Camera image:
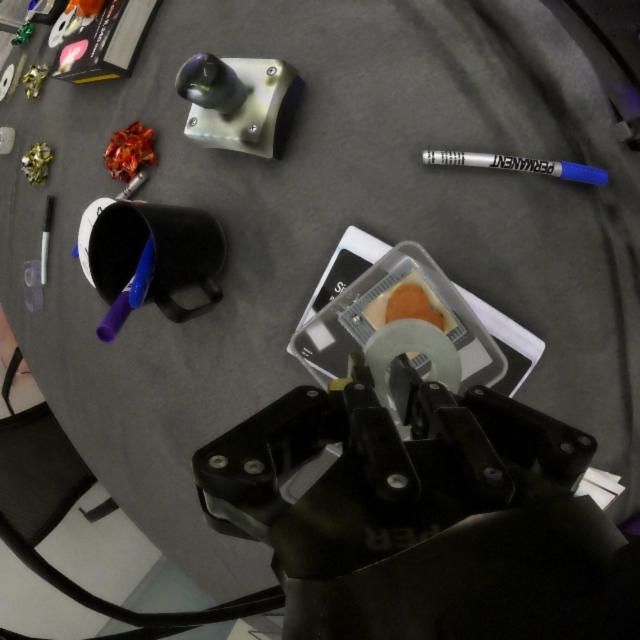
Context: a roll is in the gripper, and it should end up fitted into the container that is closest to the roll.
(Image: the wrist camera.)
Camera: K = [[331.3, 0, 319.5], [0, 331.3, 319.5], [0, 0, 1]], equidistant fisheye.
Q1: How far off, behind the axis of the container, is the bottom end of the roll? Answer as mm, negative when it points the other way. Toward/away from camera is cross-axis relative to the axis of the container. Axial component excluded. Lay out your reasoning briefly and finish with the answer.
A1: Leading end at (408, 365), container at (398, 357)
Gap along the axis ≈ 3.8 mm
Pushed straight in, it lands at (408, 362)
Its miss has a component of 4.1 px away from the viewer
Scale that way ≈ 1.62 px/mm
Offset = 4.1 / 1.62 = 2.5 mm
Final answer: 2.5
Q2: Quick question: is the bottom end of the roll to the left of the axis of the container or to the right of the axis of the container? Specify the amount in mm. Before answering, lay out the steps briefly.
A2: Leading end at (408, 365), container at (398, 357)
Gap along the axis ≈ 3.8 mm
Pushed straight in, it lands at (408, 362)
Its miss has a component of 10.0 px to the right
Scale that way ≈ 1.72 px/mm
Offset = 10.0 / 1.72 = 5.8 mm
Final answer: right, 5.8 mm
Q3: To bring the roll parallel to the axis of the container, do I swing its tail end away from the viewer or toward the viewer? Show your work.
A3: Leading end at (408, 365)
10 mm back along its center line: (409, 371)
If it were straight, that would be at (407, 371)
The difference has a component of 1.0 px toward the viewer
At about 1.71 px/mm, that's 1.0 / 1.71 = 0.6 mm
Its tail end leans asin(0.6 / 10) = 3° that way, so its leading end points away from the viewer
Final answer: away
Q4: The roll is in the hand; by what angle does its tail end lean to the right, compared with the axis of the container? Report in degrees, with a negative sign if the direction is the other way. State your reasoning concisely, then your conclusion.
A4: Leading end at (408, 365)
10 mm back along its center line: (409, 371)
If it were straight, that would be at (407, 371)
The difference has a component of 1.9 px to the right
At about 1.84 px/mm, that's 1.9 / 1.84 = 1.0 mm
Its tail end leans asin(1.0 / 10) = 6° that way, so its leading end points to the left
Final answer: 6
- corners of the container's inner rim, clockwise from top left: (287, 343), (410, 238), (509, 369), (384, 451)
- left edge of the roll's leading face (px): (360, 363)
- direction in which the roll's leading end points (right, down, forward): [0.16, -0.20, 0.97]
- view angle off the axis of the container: 21°
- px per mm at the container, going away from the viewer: 1.6
